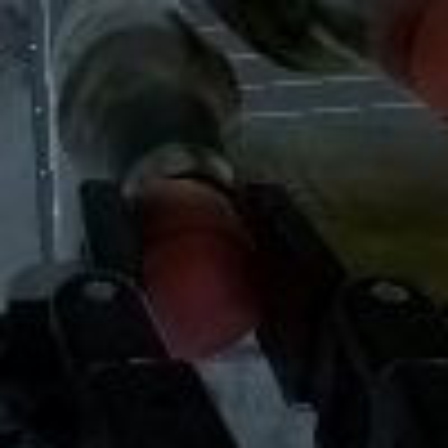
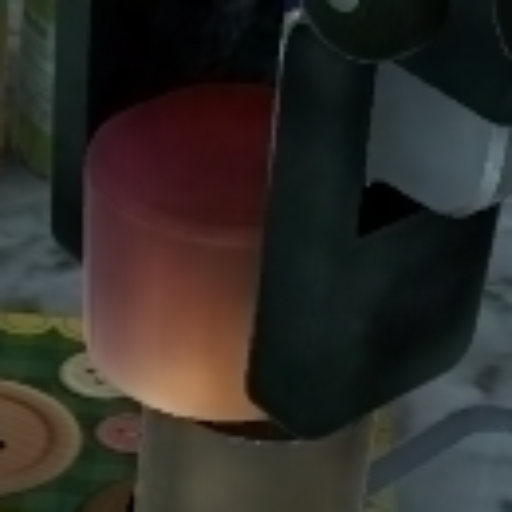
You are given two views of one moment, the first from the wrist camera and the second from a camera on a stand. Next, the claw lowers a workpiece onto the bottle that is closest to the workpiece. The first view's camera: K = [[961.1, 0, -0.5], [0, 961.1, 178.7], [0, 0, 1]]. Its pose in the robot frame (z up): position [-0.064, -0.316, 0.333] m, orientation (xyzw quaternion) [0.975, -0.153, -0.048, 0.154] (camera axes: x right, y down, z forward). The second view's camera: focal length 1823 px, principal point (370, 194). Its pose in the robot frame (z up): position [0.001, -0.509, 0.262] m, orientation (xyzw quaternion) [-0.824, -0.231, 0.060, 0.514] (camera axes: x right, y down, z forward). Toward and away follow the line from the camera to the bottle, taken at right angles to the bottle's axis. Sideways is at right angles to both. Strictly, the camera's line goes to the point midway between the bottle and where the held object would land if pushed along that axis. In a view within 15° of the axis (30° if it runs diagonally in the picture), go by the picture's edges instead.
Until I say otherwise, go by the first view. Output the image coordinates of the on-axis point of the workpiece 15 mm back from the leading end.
(184, 285)

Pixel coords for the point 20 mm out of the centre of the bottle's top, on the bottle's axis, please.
(208, 272)

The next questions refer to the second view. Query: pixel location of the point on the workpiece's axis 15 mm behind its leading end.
(233, 192)

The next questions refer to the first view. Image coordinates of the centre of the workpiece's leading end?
(171, 242)

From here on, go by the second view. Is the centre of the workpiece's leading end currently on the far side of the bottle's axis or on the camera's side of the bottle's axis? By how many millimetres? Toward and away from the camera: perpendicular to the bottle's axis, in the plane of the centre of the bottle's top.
far side, 1 mm

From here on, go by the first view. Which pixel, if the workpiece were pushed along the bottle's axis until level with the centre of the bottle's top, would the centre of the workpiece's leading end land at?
(169, 237)

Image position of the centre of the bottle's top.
(190, 227)

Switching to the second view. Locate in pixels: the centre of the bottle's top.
(265, 371)

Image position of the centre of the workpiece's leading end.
(225, 332)

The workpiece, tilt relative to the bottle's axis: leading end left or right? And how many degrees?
right, 3°

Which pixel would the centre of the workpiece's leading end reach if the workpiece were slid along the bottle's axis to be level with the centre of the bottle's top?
(222, 358)

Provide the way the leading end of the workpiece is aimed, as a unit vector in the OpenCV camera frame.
[-0.09, 0.83, 0.55]

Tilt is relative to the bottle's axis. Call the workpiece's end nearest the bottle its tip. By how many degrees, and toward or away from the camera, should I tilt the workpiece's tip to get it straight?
5 degrees, toward the camera.

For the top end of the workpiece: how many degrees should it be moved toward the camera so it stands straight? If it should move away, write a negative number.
-5°

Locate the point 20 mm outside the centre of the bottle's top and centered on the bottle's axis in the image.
(291, 174)
